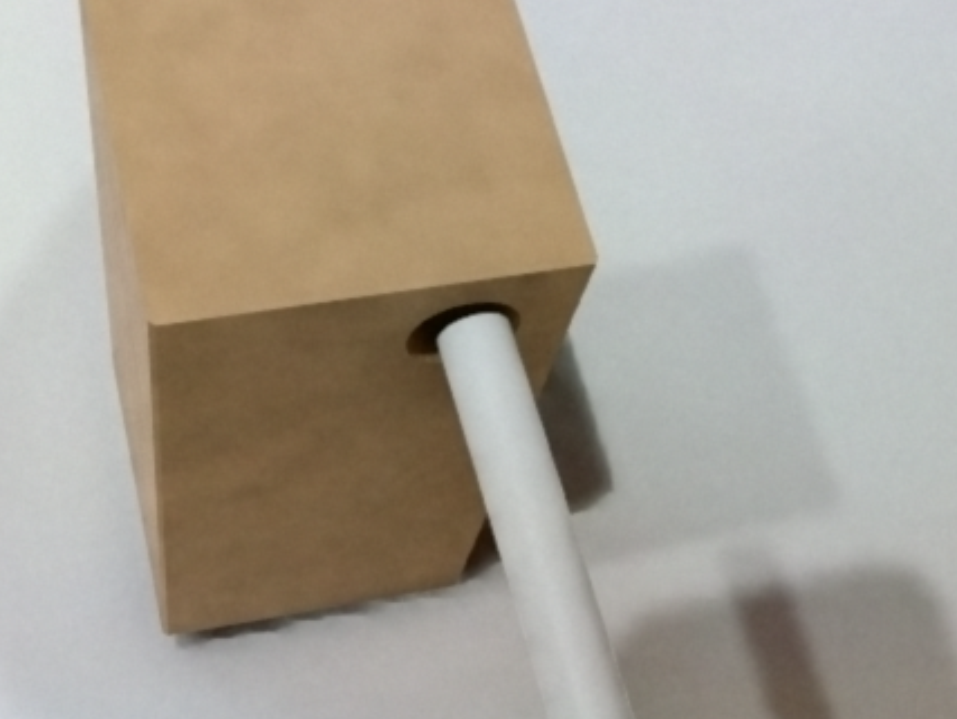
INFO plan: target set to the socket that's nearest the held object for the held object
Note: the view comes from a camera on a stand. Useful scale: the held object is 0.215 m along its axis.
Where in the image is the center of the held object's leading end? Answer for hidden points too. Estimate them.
[473, 332]
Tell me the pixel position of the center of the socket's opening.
[463, 333]
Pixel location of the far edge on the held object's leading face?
[477, 348]
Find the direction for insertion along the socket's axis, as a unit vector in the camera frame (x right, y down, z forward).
[-0.21, -0.91, 0.35]
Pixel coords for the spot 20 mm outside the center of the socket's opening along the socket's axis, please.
[511, 505]
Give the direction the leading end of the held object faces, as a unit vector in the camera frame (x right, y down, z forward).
[-0.22, -0.91, 0.34]
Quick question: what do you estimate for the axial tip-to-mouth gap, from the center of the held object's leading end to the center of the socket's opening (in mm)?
2
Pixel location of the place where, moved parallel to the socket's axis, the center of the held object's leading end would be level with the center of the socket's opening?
[469, 317]
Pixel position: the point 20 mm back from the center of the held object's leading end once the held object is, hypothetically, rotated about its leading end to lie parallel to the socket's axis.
[523, 508]
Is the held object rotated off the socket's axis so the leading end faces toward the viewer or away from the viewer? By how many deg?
0.8° toward
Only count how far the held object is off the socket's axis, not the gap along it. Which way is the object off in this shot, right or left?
It's off to the right.
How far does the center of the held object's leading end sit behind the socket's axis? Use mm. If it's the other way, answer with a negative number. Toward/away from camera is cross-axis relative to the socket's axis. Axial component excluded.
-3
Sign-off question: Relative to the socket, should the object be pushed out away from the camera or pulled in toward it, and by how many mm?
Out away from the camera, 3 mm
